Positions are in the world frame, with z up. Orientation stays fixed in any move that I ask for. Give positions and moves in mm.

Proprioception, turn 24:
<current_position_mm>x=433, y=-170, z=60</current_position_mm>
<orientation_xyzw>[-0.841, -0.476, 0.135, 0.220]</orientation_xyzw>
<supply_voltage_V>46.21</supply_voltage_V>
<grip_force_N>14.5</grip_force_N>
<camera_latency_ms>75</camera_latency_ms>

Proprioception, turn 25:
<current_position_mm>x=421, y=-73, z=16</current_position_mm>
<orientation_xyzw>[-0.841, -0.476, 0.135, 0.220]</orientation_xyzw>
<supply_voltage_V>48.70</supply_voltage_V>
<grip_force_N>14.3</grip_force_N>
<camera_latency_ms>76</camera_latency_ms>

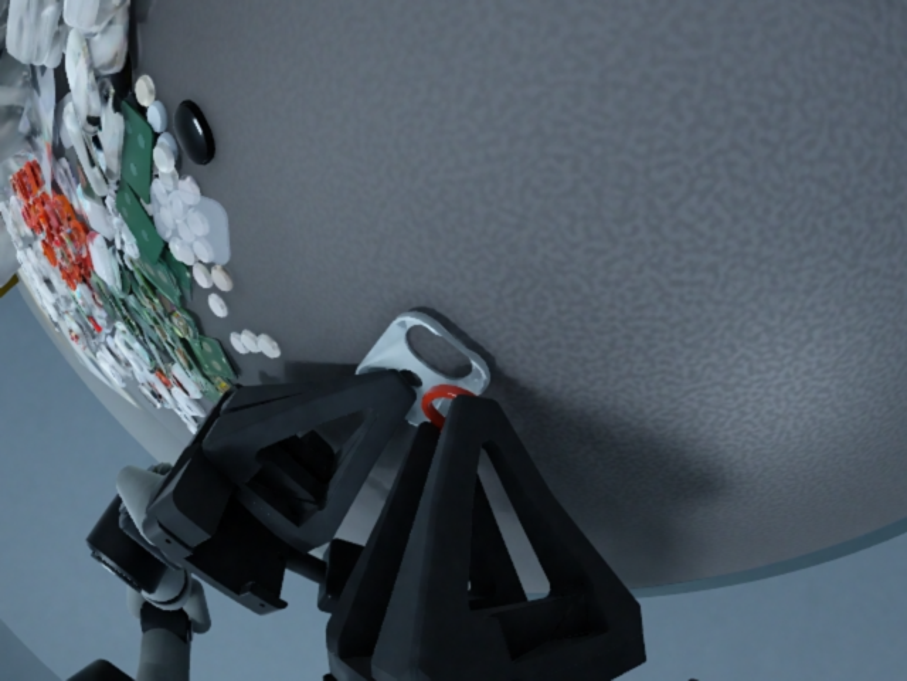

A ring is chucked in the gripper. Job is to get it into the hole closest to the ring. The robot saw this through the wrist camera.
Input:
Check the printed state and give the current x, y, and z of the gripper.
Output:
x=421, y=-73, z=16
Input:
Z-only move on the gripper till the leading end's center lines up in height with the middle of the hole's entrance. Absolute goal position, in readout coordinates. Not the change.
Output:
x=421, y=-73, z=10
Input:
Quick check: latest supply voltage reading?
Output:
48.70 V
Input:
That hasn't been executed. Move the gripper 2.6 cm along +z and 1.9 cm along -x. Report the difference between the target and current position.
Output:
x=-19, y=0, z=26
